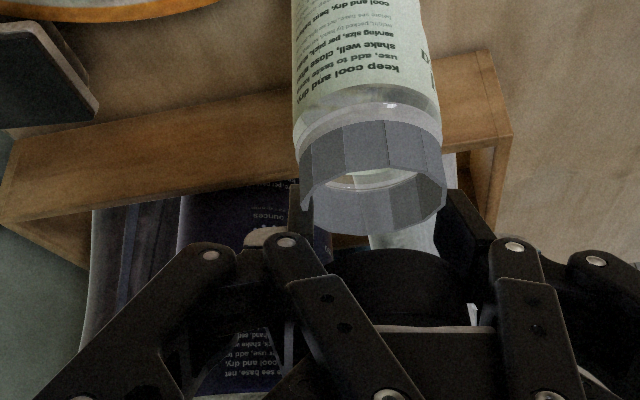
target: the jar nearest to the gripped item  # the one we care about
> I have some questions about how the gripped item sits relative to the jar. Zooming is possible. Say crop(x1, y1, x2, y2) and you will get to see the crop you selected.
crop(270, 60, 580, 370)
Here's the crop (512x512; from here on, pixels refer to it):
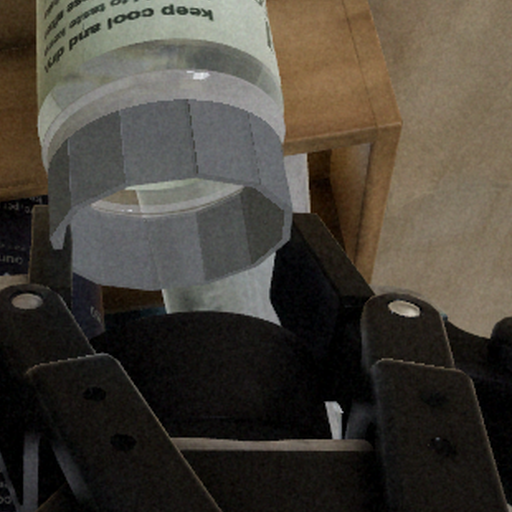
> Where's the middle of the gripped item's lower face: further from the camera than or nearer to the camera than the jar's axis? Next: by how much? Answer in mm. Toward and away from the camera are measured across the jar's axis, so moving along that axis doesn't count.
20 mm further
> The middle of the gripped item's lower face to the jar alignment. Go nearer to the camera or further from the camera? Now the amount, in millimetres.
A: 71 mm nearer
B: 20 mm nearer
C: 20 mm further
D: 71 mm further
B
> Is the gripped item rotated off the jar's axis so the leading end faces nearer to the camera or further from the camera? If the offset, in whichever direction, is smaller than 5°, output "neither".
Further
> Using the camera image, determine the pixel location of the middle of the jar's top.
(172, 239)
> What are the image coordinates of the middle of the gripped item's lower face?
(184, 384)
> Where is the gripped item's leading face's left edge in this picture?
(55, 397)
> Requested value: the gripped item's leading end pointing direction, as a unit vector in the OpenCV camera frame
[-0.02, -0.76, 0.65]
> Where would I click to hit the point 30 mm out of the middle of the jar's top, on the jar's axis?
(191, 405)
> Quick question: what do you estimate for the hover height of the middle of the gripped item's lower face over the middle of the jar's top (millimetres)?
20
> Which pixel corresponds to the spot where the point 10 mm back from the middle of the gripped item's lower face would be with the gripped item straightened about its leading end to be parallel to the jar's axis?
(190, 438)
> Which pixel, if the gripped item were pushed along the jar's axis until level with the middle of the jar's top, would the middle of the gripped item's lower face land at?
(173, 286)
